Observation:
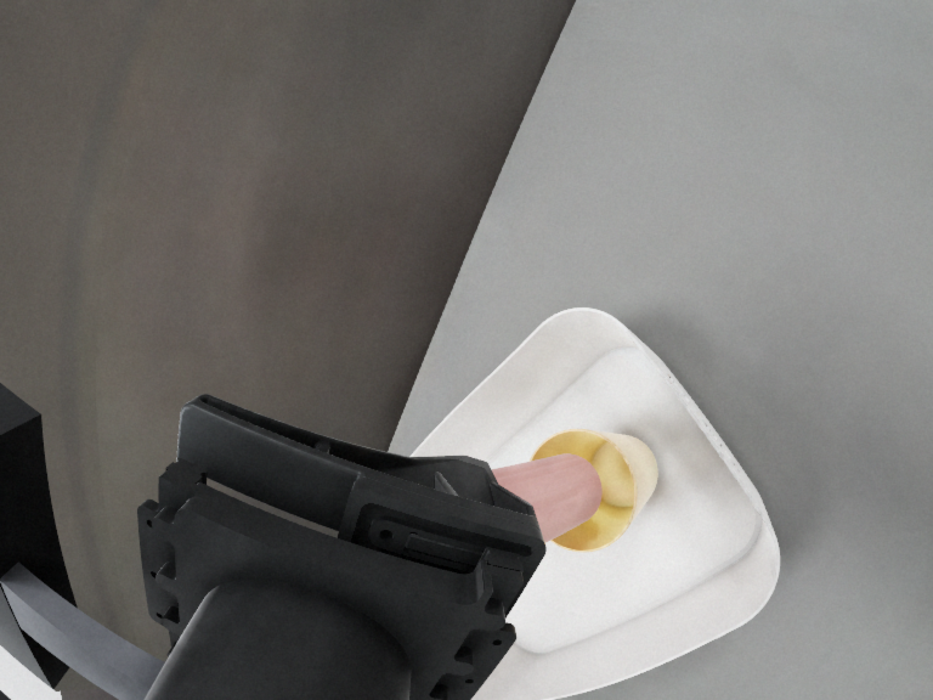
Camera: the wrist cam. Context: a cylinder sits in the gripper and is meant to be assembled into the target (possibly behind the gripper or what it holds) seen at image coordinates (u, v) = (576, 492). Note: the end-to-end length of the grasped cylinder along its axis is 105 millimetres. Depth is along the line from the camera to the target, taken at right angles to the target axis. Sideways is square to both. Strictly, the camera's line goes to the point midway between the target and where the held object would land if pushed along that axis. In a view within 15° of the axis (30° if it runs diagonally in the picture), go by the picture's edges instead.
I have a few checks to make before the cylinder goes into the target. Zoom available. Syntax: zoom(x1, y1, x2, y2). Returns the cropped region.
zoom(460, 320, 700, 560)
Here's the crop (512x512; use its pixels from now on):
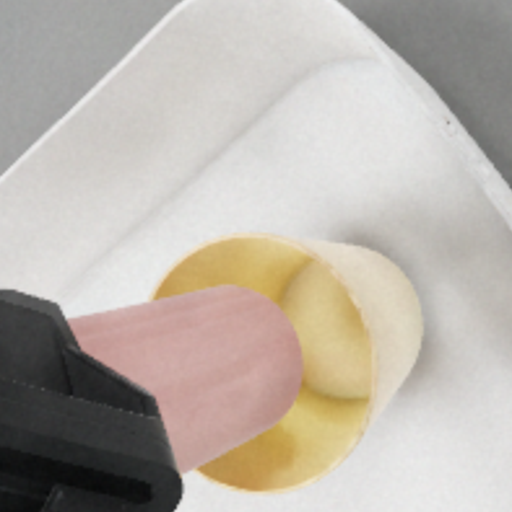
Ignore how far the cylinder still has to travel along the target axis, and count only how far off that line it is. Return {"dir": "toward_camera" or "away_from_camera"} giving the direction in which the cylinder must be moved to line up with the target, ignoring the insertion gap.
{"dir": "toward_camera"}
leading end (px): (232, 361)
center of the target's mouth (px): (248, 367)
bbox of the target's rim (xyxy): [139, 238, 370, 490]
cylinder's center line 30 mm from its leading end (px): (177, 382)
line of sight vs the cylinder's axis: 30°
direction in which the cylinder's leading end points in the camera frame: [0.66, 0.09, 0.75]
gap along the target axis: 0.5 mm
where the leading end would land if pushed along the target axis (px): (233, 361)
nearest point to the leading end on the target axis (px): (247, 367)
